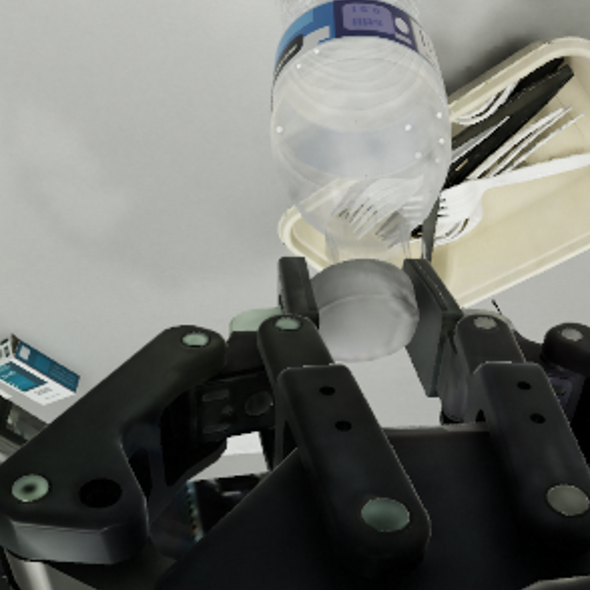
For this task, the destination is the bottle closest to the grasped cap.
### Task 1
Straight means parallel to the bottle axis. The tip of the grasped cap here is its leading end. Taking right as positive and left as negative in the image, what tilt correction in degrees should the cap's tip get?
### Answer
6°
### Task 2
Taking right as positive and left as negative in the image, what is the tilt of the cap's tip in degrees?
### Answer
-6°
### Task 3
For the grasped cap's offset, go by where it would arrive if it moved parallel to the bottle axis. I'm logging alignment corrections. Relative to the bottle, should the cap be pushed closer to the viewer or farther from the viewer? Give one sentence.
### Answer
It should be pushed farther from the viewer.
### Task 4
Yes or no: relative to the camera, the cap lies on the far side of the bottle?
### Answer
No
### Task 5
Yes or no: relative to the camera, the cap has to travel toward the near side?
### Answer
No
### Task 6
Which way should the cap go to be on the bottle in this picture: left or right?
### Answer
right
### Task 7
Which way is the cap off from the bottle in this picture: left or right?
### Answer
left
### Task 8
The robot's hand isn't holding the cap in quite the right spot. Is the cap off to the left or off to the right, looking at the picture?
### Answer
It's off to the left.
